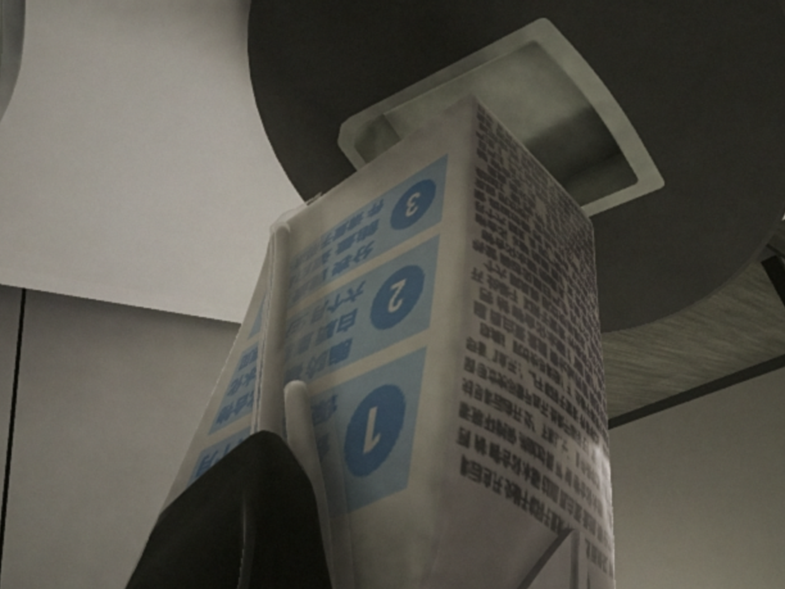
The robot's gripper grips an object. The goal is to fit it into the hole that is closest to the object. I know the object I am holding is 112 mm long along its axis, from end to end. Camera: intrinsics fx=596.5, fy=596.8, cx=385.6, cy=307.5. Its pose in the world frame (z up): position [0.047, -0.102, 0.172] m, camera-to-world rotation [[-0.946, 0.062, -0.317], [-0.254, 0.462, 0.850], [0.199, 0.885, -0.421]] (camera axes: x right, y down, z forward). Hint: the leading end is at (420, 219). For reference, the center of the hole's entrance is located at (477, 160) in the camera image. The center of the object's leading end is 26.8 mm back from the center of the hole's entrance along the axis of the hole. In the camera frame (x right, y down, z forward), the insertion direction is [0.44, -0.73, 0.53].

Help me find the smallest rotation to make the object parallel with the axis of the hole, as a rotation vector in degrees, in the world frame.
[-10, 13, 8]
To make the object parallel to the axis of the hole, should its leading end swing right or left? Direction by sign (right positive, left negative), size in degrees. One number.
12.4
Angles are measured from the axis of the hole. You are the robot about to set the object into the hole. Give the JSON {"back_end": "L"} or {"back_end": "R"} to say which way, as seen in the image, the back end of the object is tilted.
{"back_end": "R"}
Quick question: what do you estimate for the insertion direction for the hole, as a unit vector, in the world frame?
[-0.63, 0.00, -0.78]
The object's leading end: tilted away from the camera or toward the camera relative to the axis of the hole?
Away
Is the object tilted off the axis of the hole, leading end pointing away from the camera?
Yes
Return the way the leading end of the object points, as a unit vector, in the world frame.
[-0.42, 0.22, -0.88]
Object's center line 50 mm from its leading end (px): (384, 385)
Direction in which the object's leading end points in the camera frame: [0.17, -0.70, 0.69]
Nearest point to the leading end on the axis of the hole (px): (437, 228)
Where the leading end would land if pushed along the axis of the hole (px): (462, 153)
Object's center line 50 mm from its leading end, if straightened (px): (315, 386)
